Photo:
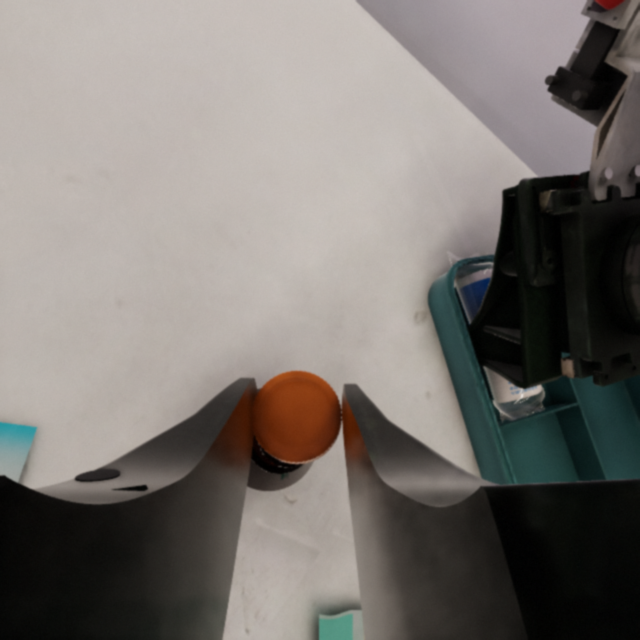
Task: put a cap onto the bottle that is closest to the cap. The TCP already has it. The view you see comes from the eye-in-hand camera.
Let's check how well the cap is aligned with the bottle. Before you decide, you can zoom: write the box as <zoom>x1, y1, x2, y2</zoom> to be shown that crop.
<zoom>230, 350, 370, 490</zoom>
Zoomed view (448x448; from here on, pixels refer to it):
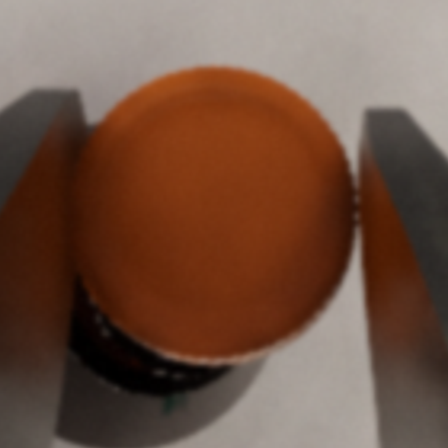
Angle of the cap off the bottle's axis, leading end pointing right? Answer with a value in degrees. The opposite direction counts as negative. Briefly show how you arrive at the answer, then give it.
Leading end at (218, 222)
10 mm back along its center line: (214, 213)
If it were straight, that would be at (243, 215)
The difference has a component of 28.1 px left
At about 9.6 px/mm, that's 28.1 / 9.6 = 2.9 mm
Its tail end leans asin(2.9 / 10) = 17° that way, so its leading end points right
=> 17
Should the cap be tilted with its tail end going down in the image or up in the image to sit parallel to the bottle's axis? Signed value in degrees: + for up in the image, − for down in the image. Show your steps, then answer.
Leading end at (218, 222)
10 mm back along its center line: (214, 213)
If it were straight, that would be at (243, 215)
The difference has a component of 1.6 px up in the image
At about 10.12 px/mm, that's 1.6 / 10.12 = 0.2 mm
Its tail end leans asin(0.2 / 10) = 1° that way, so its leading end points down in the image
=> -1
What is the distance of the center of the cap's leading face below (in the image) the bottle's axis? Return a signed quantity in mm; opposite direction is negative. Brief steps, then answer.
Leading end at (218, 222), bottle at (191, 270)
Gap along the axis ≈ 18.6 mm
Pushed straight on, it lands at (178, 233)
Its miss has a component of 36.6 px up in the image
Scale that way ≈ 8.67 px/mm
Offset = 36.6 / 8.67 = 4.2 mm
=> -4.2
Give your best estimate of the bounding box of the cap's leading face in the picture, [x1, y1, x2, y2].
[82, 87, 354, 365]
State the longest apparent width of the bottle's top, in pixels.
209 px
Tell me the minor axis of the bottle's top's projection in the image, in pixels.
196 px
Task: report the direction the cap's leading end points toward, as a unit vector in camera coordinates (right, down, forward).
[-0.01, 0.30, 0.96]
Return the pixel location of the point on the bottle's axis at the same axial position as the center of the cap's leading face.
(232, 263)
